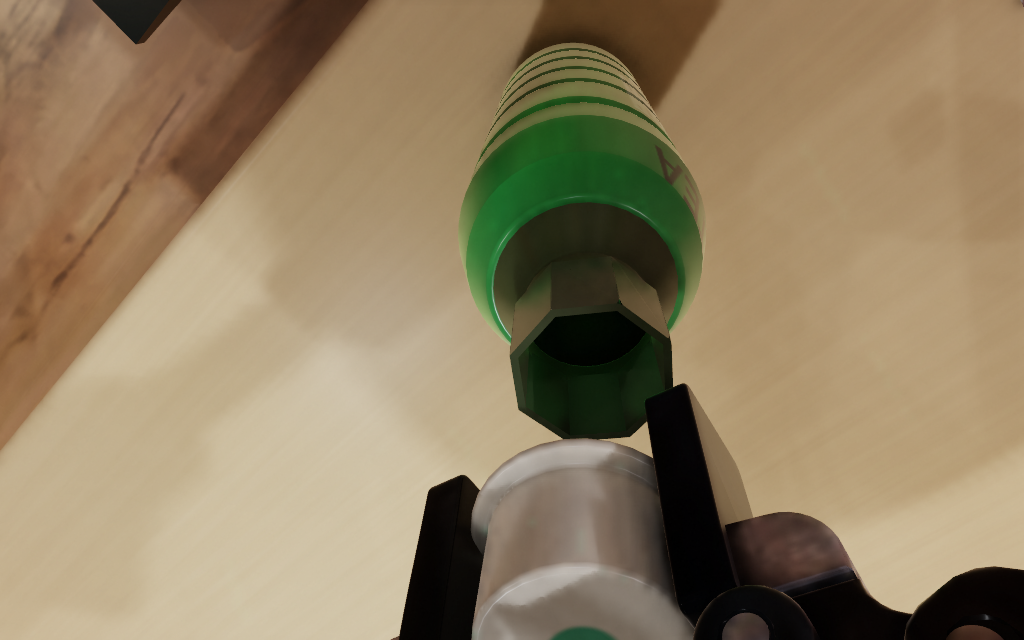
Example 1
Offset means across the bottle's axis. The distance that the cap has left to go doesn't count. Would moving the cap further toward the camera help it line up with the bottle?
Yes
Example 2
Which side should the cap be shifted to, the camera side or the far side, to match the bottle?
The camera side, 17.2 mm.
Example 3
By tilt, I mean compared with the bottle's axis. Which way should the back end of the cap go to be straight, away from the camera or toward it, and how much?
Away from the camera, 3 degrees.
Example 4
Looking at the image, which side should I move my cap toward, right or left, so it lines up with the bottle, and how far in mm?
Right, 3.3 mm
